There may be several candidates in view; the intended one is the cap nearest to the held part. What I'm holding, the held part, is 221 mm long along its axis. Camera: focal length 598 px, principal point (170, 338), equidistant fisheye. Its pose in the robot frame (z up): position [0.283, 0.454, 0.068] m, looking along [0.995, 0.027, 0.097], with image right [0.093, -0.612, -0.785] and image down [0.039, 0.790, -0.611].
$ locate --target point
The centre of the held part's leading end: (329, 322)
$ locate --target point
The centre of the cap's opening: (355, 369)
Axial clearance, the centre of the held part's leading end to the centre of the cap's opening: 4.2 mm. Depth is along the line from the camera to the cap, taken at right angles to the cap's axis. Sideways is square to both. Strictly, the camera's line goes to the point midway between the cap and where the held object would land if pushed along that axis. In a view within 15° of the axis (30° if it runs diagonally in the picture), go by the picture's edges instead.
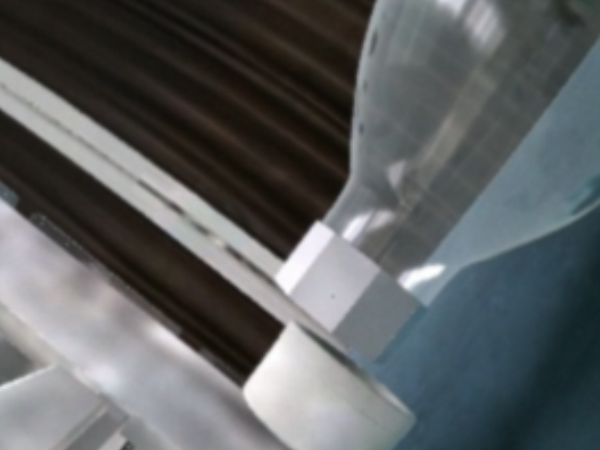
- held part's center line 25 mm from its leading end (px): (410, 217)
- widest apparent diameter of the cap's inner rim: 140 px
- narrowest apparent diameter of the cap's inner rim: 9 px
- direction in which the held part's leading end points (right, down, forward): [-0.57, 0.77, 0.28]
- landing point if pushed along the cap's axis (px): (315, 340)
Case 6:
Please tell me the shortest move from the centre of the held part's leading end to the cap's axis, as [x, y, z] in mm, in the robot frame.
[4.8, -1.0, -10.4]
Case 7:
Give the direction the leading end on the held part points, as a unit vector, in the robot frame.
[0.26, 0.97, 0.01]
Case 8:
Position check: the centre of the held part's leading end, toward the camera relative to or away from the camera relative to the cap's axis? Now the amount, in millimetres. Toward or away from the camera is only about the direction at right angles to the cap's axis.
Unclear from this view: somewhere between 26.0 mm toward and 1.0 mm toward. I'd look again from closer, or from another side.
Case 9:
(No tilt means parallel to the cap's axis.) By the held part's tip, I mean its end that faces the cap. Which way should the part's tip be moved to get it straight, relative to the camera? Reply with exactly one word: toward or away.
toward
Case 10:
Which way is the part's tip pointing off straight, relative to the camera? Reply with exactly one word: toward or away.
away
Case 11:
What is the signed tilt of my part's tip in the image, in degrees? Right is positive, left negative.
-2°
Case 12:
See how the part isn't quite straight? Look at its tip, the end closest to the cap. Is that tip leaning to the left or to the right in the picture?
Left
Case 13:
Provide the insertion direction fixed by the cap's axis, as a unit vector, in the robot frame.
[0.19, 0.98, -0.01]
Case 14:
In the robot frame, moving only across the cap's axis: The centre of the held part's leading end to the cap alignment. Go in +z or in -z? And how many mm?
-z, 10.4 mm
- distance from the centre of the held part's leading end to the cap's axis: 11.5 mm
